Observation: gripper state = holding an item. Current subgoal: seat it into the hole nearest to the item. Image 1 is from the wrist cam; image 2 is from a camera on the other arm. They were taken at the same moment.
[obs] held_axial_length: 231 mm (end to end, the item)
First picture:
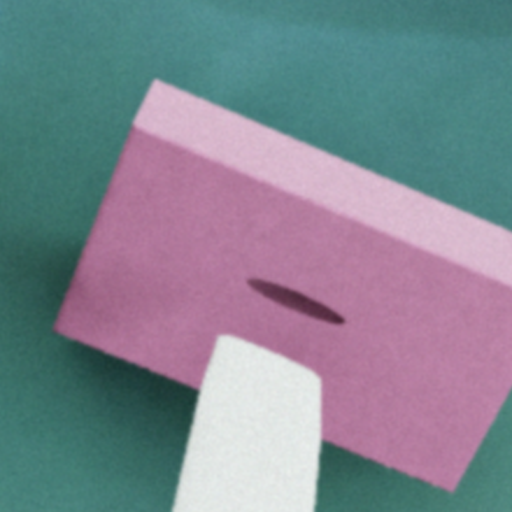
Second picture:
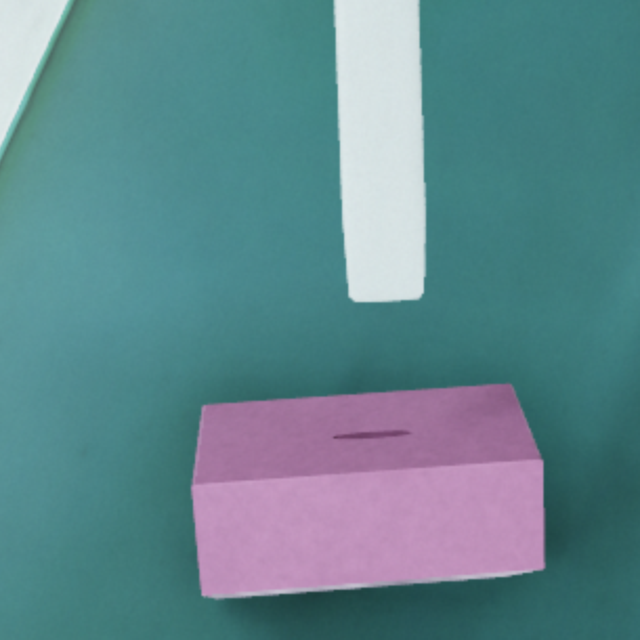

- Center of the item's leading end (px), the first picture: (270, 353)
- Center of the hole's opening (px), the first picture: (295, 301)
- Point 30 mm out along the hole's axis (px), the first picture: (285, 378)
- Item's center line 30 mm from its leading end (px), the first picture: (256, 445)
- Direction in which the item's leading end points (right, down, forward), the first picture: [0.07, -0.44, 0.89]
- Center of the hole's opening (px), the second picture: (372, 435)
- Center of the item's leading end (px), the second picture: (386, 300)
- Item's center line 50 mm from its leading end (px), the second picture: (378, 80)
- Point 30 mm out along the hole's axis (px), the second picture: (366, 314)
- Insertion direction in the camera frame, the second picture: [0.05, 0.96, 0.28]
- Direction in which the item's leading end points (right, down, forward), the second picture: [0.04, 0.95, 0.30]
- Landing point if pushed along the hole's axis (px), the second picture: (393, 444)
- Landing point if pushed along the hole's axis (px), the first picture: (284, 265)
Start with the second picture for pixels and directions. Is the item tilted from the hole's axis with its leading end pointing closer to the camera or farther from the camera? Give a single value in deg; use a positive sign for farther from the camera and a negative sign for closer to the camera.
1
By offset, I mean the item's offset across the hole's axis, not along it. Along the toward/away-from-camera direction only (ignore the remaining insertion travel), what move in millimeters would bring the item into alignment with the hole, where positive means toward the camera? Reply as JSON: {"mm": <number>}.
{"mm": -5.0}
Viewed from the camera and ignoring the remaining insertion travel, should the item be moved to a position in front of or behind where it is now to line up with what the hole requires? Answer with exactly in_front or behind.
behind
